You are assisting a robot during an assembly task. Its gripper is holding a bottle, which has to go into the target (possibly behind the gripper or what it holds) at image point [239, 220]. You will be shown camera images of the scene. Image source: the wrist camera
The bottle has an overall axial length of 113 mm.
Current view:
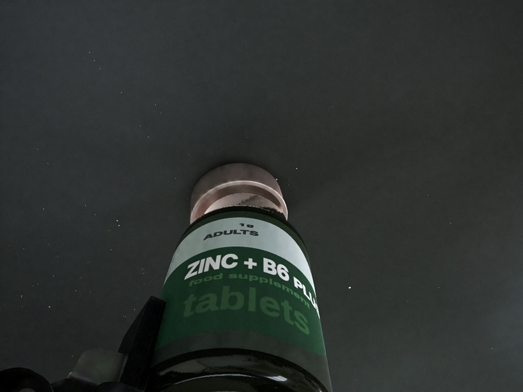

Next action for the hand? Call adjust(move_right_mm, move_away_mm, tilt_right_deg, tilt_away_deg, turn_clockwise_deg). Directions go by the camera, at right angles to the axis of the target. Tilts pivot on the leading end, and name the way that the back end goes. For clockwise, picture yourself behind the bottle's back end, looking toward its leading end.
adjust(-1.4, -2.8, 7, 10, 0)
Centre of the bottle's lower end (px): (244, 232)
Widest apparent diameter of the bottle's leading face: 89 px
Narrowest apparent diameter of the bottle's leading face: 75 px
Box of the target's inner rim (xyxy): [194, 184, 283, 253]
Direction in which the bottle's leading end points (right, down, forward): [0.00, -0.45, 0.89]
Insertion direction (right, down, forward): [-0.15, -0.59, 0.79]
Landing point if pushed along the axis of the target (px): (242, 224)
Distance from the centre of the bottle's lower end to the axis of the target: 3.1 mm
